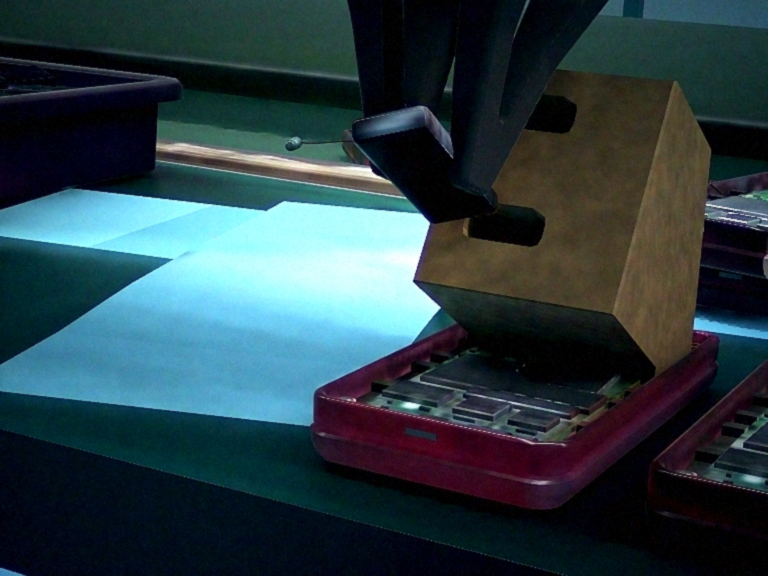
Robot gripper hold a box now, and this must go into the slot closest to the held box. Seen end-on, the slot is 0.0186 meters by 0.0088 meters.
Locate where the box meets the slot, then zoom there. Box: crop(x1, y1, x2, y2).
crop(330, 70, 570, 310)
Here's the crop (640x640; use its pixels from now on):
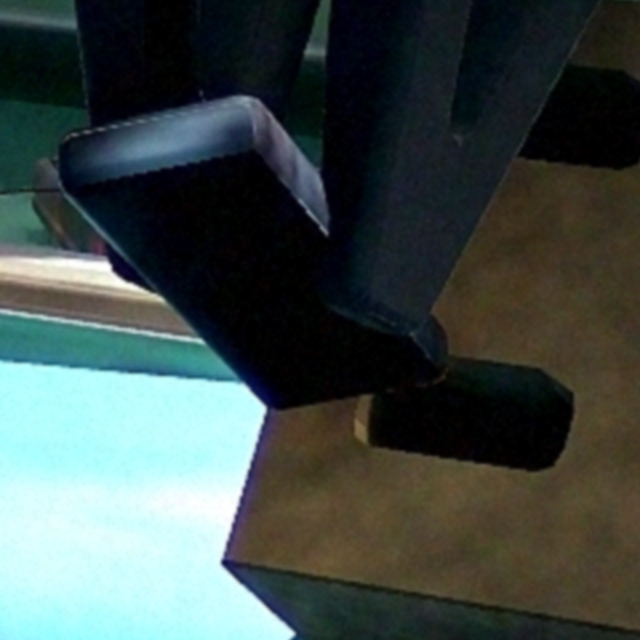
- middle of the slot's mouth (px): [464, 409]
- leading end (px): [359, 372]
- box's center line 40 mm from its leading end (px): [183, 172]
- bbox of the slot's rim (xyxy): [355, 351, 574, 471]
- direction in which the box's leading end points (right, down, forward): [0.37, 0.32, 0.87]
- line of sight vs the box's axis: 29.0°
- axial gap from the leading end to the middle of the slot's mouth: 4 mm
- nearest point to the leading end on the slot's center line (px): [448, 390]
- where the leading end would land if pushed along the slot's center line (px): [376, 391]
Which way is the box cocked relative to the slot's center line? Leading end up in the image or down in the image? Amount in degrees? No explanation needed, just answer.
up, 0.7°
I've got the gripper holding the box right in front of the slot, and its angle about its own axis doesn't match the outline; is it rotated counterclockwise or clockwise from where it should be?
It's rotated 19.4° counterclockwise from where it should be.
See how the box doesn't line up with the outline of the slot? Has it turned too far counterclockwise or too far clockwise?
counterclockwise
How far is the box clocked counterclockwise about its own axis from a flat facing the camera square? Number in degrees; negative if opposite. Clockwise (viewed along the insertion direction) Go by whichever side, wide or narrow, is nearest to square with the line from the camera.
-34.5
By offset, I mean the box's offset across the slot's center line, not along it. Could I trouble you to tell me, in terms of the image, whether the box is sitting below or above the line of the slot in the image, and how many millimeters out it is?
Above, 3 mm
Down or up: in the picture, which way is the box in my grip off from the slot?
up
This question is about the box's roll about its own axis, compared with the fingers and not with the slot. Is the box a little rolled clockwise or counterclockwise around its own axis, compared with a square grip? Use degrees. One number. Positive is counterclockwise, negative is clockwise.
18.5
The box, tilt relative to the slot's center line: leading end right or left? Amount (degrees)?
left, 0.8°
